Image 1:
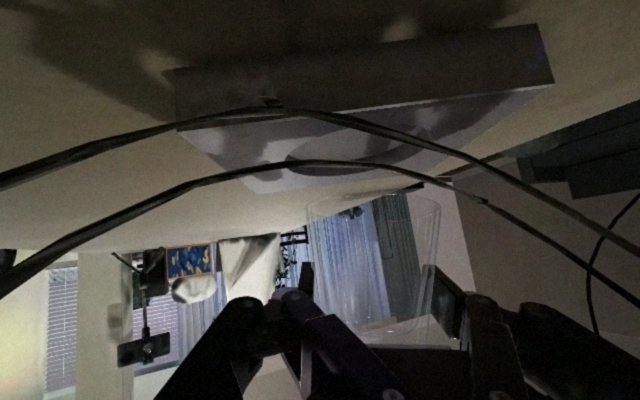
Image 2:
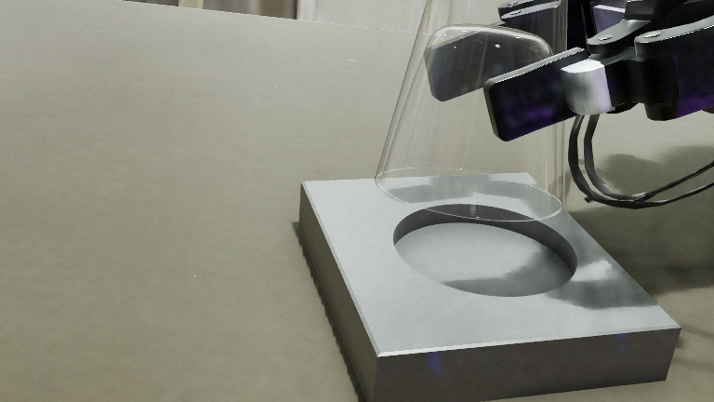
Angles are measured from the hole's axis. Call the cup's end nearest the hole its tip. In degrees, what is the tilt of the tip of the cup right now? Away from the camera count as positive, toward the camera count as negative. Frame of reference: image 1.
+6°
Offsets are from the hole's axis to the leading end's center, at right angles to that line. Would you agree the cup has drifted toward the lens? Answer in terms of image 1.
No
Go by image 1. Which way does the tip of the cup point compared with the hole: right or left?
Right
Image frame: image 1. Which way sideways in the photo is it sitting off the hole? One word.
right
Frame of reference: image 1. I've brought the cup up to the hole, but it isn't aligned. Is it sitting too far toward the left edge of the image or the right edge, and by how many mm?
The right edge, 3 mm
